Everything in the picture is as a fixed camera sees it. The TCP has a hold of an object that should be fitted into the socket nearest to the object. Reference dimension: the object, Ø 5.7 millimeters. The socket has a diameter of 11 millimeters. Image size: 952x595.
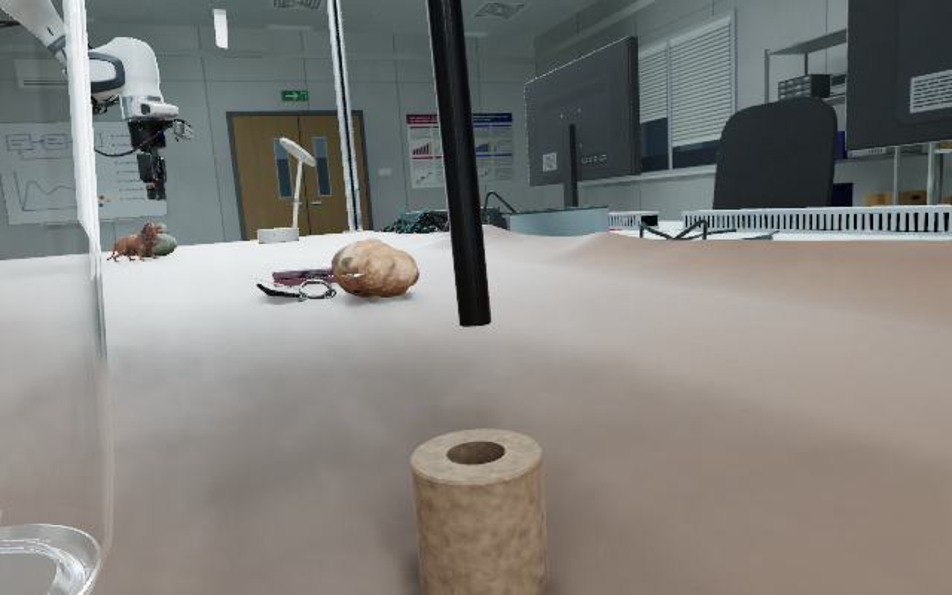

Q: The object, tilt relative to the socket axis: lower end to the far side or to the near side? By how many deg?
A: 1.4 degrees to the far side

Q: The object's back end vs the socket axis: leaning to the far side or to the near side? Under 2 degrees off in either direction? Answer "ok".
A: ok

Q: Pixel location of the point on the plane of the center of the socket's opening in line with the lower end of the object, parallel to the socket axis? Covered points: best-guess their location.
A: (484, 453)

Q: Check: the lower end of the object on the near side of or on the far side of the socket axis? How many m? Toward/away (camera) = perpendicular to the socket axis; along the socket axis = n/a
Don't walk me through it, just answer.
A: 0.0007 m to the near side

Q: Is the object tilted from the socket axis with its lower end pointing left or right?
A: Right

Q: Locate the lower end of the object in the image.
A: (475, 323)

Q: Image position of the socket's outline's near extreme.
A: (476, 464)

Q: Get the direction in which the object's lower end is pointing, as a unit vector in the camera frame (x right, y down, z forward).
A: [0.10, 0.98, 0.17]

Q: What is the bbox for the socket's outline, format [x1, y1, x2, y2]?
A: [446, 441, 505, 464]
